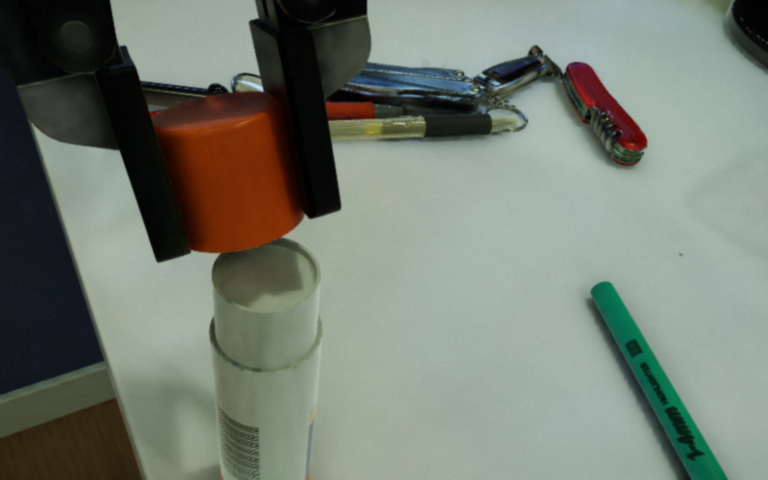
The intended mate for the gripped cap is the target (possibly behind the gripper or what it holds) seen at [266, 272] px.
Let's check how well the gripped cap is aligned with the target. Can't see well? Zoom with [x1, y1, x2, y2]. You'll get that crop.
[50, 50, 400, 400]
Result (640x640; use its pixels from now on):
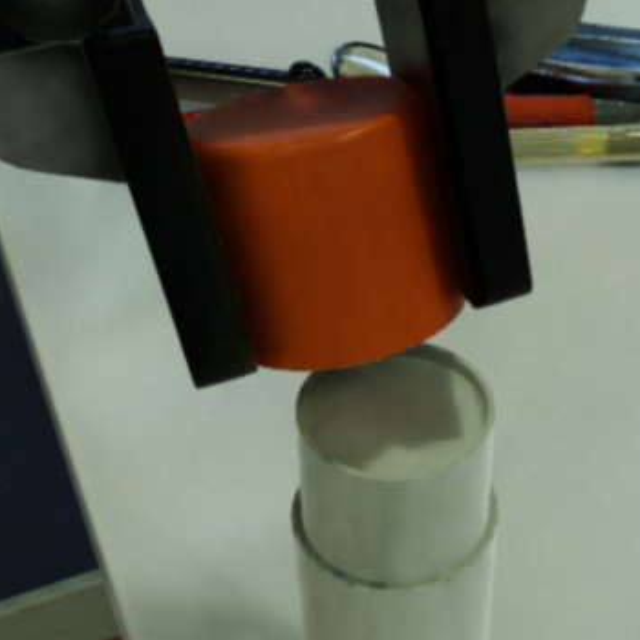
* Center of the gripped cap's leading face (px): (351, 316)
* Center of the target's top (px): (396, 406)
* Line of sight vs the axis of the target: 44°
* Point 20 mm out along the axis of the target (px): (396, 279)
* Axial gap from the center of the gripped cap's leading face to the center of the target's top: 11 mm
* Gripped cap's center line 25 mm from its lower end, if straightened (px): (345, 136)
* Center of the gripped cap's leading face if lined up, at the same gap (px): (396, 338)
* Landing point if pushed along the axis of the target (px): (353, 384)
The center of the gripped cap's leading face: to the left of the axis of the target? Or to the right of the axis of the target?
Left
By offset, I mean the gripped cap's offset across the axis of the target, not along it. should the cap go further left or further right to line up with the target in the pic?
further right
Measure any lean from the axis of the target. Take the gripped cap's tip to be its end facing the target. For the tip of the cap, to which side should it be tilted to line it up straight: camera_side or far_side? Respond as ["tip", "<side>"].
["tip", "far_side"]
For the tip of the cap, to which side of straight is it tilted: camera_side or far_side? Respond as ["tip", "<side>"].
["tip", "camera_side"]
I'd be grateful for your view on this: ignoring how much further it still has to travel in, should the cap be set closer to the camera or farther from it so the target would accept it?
closer
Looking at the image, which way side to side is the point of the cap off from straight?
Right
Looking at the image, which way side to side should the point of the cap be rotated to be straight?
Left
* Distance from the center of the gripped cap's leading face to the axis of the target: 7 mm
